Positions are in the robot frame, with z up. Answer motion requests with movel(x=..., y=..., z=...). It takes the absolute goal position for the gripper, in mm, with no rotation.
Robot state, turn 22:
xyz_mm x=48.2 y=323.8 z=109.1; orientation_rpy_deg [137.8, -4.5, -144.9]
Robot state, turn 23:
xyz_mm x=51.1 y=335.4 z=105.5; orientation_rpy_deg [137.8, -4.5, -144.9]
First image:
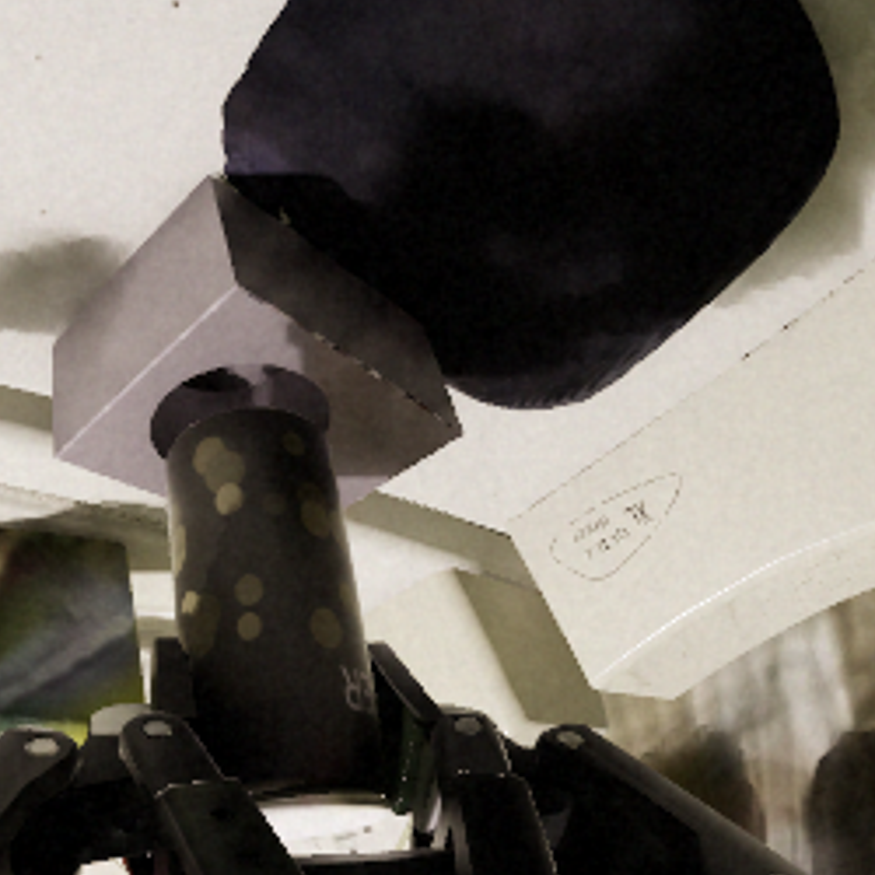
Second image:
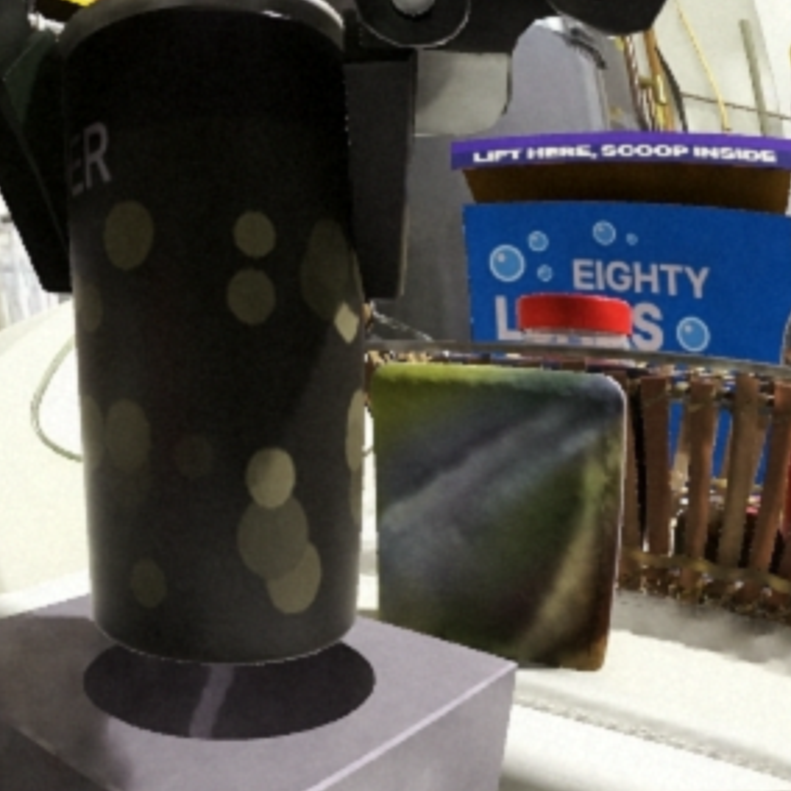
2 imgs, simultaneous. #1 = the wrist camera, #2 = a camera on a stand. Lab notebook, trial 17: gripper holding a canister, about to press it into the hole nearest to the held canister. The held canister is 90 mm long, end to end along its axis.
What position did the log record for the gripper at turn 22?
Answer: x=48.2 y=323.8 z=109.1
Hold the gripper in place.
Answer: movel(x=51.1, y=335.4, z=105.5)
